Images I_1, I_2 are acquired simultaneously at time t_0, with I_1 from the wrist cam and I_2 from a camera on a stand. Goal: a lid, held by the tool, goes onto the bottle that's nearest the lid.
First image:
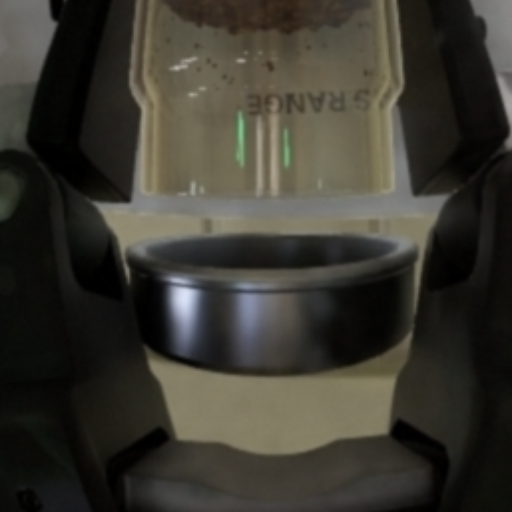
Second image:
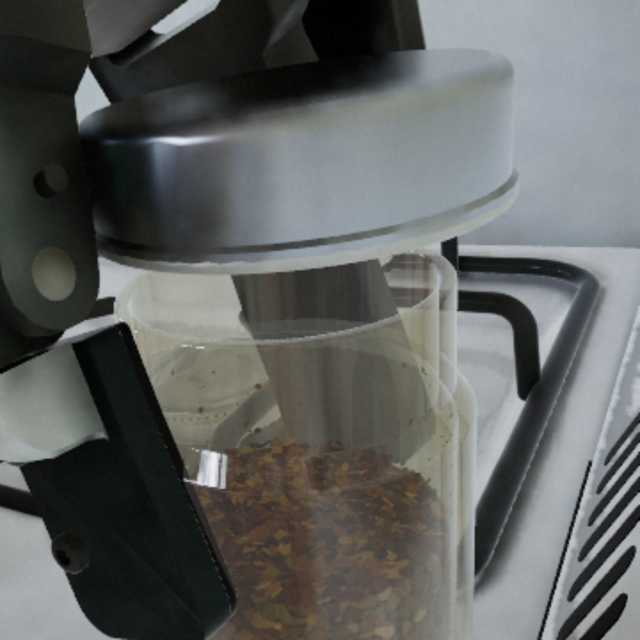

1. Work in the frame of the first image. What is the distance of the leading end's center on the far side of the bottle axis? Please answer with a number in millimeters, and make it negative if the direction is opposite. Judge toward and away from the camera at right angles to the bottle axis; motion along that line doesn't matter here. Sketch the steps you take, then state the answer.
The first image: leading end at (271,245), bottle at (267,194)
The second image: leading end at (288,210), bottle at (276,280)
Let g be the gap along the axis, d the offset away from the first image's camera, and s the offset to the right in the first image
s ≈ 0.5 mm
In the first image it looks 8.4 mm out along the axis: 1.0 g - 0.03 d = 8.4
In the second image it looks 1.9 mm across the axis (right is positive): 0.81 d + 0.58 s = 1.9
Solving: g = 8.5 mm, d = 2.0 mm
Final answer: 2.0
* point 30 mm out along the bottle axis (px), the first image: (270,373)
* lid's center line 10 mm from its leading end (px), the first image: (272,305)
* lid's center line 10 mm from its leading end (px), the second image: (281,120)
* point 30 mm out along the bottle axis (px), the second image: (255,10)
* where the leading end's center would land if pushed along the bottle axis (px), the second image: (293,281)
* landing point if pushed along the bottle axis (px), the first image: (270,194)
